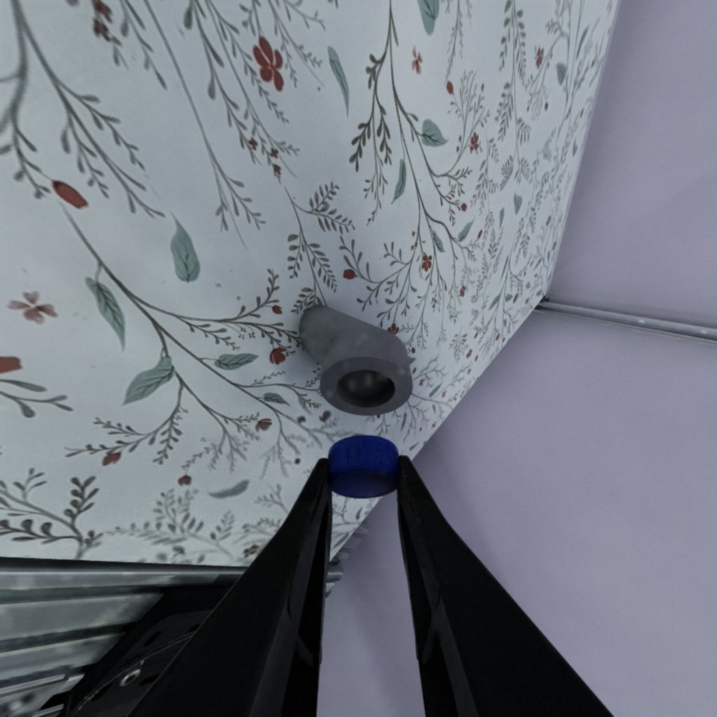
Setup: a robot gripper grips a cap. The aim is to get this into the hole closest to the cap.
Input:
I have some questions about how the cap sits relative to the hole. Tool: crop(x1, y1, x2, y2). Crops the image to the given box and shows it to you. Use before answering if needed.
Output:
crop(250, 320, 450, 520)
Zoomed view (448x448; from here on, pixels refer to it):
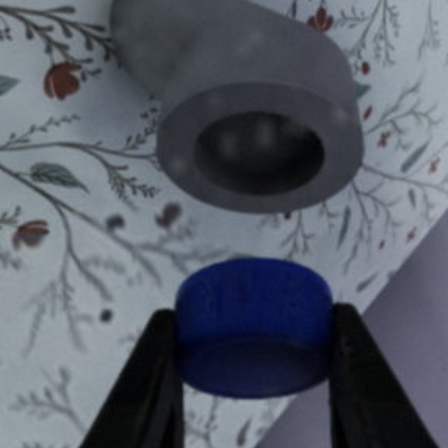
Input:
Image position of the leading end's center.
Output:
[253, 301]
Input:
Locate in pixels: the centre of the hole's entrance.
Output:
[258, 157]
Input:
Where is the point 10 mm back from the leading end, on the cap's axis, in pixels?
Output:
[255, 355]
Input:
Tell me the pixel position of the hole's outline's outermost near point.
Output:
[259, 111]
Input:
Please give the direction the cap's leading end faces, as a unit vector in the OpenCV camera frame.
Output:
[-0.01, -0.63, 0.78]
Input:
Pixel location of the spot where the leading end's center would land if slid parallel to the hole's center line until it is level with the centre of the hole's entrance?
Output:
[258, 158]
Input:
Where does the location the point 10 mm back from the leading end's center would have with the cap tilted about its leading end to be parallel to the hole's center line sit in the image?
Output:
[251, 357]
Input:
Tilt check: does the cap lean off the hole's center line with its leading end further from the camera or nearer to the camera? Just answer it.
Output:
Further
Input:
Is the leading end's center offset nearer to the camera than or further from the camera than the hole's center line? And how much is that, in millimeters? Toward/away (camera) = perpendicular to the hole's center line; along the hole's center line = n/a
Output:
Further, 0.6 mm
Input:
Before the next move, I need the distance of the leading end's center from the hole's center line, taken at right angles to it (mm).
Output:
0.6 mm
